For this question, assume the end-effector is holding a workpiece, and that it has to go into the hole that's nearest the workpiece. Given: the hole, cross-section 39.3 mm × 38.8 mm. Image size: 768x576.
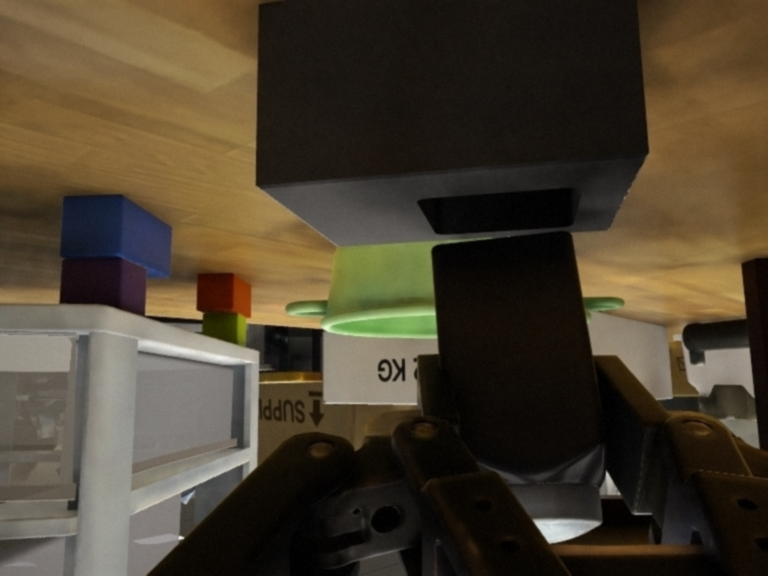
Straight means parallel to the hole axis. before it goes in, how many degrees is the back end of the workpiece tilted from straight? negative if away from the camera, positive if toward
+14.8°
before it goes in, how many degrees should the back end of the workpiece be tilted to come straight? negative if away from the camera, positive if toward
-14.8°
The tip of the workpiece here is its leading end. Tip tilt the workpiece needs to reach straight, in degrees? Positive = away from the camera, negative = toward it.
-14.8°
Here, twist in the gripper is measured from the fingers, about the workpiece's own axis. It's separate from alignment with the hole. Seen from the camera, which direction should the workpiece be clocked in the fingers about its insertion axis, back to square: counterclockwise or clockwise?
clockwise
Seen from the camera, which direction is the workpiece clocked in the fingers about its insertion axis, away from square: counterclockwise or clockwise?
counterclockwise
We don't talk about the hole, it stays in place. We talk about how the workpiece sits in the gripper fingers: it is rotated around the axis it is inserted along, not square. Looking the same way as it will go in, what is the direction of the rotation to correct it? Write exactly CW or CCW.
CW
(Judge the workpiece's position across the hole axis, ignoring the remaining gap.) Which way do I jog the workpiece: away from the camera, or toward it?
toward
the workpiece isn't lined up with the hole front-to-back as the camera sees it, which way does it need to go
forward, toward the camera
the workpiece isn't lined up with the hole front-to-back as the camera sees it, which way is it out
back, away from the camera
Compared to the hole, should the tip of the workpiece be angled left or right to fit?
Right.
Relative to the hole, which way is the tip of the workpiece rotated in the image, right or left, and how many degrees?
Left, 2.6 degrees
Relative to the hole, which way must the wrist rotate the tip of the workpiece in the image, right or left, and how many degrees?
Right, 2.6 degrees
